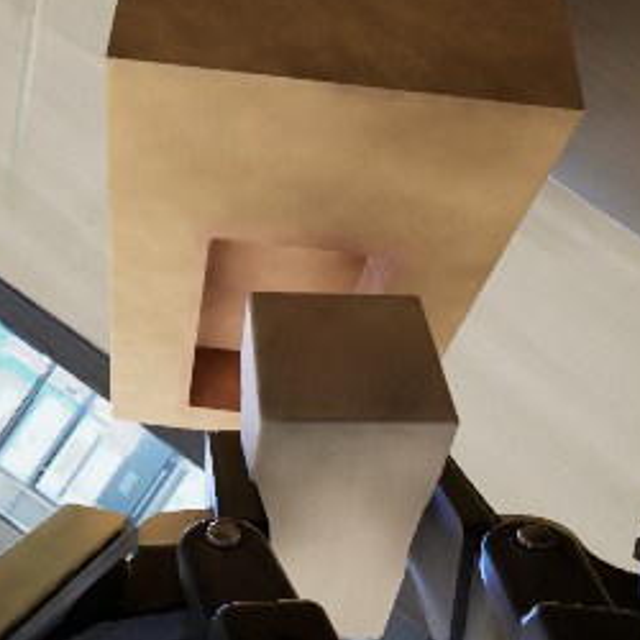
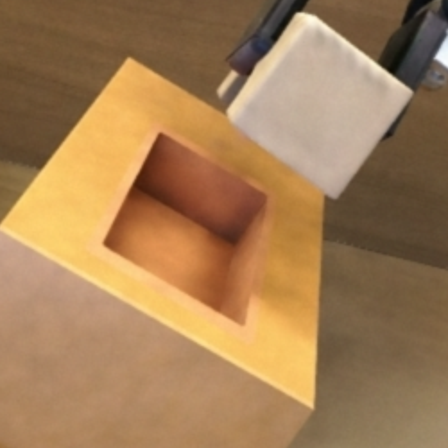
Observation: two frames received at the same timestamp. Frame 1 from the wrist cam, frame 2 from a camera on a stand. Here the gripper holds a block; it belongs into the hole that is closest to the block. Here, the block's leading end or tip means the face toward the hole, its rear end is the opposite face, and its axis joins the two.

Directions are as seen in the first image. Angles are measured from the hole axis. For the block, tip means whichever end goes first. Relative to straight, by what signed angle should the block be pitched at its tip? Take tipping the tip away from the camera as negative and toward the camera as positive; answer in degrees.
+15°

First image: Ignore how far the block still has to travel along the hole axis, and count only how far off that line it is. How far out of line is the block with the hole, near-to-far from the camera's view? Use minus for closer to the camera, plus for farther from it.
-9.3 mm

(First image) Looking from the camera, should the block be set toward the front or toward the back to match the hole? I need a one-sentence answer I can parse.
It should be set toward the back.

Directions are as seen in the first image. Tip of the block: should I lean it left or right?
Right.

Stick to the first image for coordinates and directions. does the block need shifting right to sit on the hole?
no

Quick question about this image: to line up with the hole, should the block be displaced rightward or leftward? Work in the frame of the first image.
It should be displaced leftward.

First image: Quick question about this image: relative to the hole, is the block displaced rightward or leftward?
It's displaced rightward.
